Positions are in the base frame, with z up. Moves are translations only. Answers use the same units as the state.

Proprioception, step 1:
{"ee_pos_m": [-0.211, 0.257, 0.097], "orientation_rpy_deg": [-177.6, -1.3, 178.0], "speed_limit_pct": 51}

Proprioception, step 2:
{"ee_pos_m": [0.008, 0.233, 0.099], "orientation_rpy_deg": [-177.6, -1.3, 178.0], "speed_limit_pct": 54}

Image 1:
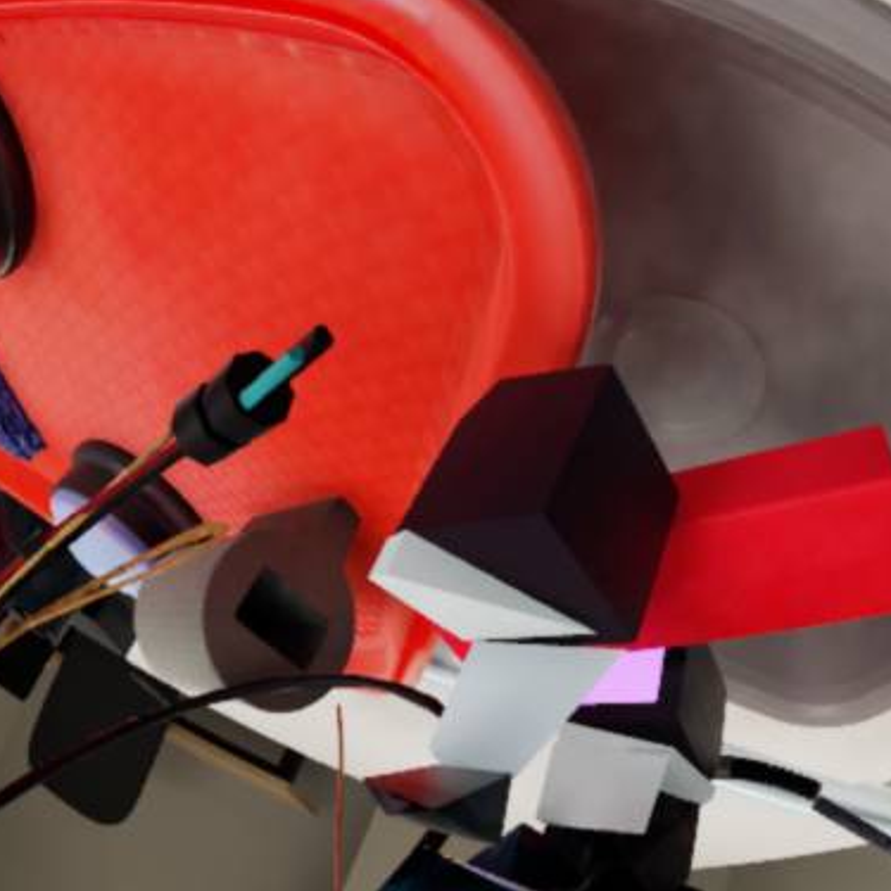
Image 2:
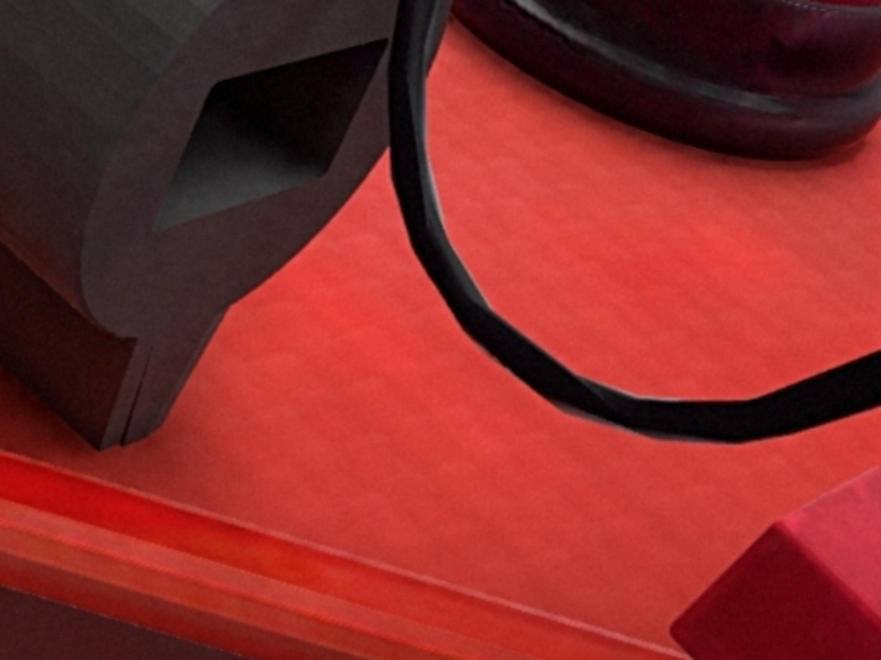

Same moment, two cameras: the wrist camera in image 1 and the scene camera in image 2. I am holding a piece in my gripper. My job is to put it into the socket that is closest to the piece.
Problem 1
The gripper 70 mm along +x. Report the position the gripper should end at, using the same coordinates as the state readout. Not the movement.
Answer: [0.078, 0.233, 0.099]
